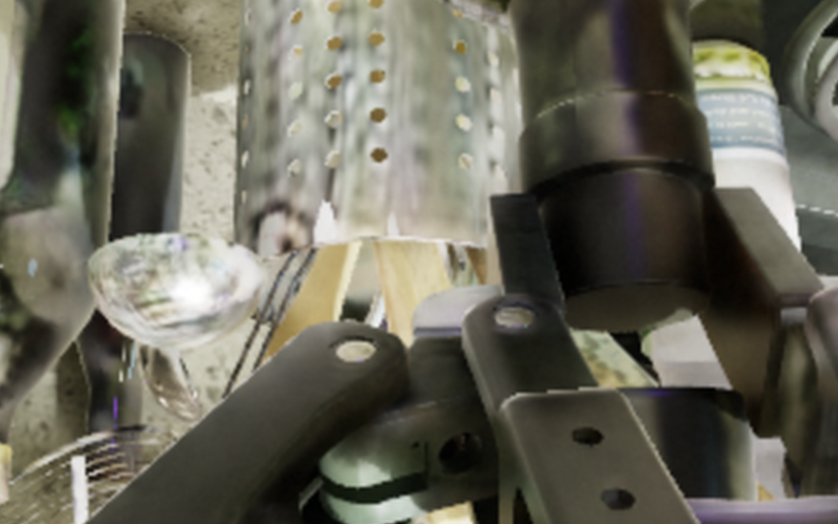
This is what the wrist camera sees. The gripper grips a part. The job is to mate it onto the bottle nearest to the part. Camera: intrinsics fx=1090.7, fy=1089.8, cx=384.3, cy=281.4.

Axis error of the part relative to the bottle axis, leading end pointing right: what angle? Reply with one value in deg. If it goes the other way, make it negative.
2
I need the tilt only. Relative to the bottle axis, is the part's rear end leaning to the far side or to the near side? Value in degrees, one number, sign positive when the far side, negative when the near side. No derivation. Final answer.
6
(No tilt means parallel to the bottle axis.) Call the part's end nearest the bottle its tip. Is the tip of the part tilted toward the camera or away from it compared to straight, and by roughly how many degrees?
Toward the camera, 6°
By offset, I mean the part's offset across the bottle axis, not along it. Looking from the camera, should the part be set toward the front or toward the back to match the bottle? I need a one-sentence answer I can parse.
It should be set toward the back.
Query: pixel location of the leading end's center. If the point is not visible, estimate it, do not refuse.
[637, 399]
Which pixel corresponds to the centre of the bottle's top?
[628, 309]
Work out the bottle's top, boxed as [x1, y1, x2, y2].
[547, 282, 711, 333]
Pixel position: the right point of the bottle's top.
[713, 302]
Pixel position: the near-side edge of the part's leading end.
[635, 385]
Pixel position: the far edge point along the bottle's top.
[630, 332]
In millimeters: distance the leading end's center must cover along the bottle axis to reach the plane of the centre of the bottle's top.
15.2 mm
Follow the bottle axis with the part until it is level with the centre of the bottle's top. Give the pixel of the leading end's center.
[627, 298]
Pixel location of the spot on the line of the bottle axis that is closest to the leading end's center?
[638, 407]
